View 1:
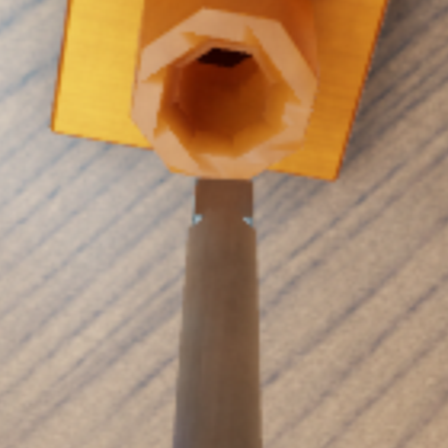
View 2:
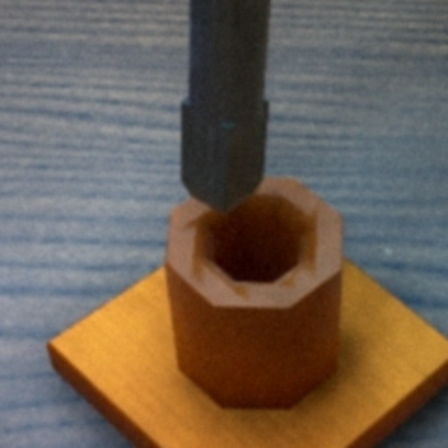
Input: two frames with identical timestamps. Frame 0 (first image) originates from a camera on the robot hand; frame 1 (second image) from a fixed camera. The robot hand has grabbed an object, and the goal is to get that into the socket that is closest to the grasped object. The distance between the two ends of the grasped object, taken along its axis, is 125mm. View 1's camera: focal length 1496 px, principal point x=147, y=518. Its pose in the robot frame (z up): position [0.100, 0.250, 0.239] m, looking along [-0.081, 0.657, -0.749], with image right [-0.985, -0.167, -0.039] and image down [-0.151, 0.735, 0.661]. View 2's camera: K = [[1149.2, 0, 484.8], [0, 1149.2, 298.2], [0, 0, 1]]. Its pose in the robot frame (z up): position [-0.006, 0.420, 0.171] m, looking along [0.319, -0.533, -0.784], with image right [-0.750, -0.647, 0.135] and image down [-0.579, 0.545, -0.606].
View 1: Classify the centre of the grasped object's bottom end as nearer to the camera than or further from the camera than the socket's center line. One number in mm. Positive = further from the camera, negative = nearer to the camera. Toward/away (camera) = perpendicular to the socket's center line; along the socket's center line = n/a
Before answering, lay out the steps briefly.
View 1: leading end at x=222, y=198, socket at x=223, y=99
View 2: leading end at x=221, y=195, socket at x=256, y=238
Let g be the gap along the axis, d the offset away from view 1's camera, and s the offset to the right in view 1
s ≈ 0.0 mm
In view 1 it looks 13.3 mm out along the axis: 0.43 g + 0.9 d = 13.3
In view 2 it looks 5.9 mm out along the axis: 0.65 g - 0.6 d - 0.47 s = 5.9
Solving: g = 15.8 mm, d = 7.2 mm
Answer: 7.2
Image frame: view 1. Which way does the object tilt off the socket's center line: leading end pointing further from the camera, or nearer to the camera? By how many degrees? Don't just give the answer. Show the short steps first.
If it were straight, the object would be seen about 29° from end-on
It's seen about 22° from end-on
Its tail end leans 29 - 22 = 7° nearer to the camera, so its leading end points further from the camera
Answer: Further, 7°
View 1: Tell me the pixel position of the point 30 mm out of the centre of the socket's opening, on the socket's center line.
x=223, y=204
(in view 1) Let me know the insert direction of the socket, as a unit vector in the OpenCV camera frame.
[0.04, -0.66, 0.75]
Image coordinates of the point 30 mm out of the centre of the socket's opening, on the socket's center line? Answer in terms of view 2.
x=251, y=89
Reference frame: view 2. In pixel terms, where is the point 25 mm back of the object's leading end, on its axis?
x=228, y=40
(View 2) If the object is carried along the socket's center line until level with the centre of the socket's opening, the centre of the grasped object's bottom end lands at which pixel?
x=226, y=268
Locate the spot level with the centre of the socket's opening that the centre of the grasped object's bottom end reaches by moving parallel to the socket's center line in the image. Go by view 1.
x=222, y=145
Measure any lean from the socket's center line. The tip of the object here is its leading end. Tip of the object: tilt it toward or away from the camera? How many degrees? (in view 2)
Away, 6°
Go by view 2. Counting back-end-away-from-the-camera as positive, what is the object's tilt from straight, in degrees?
6 degrees
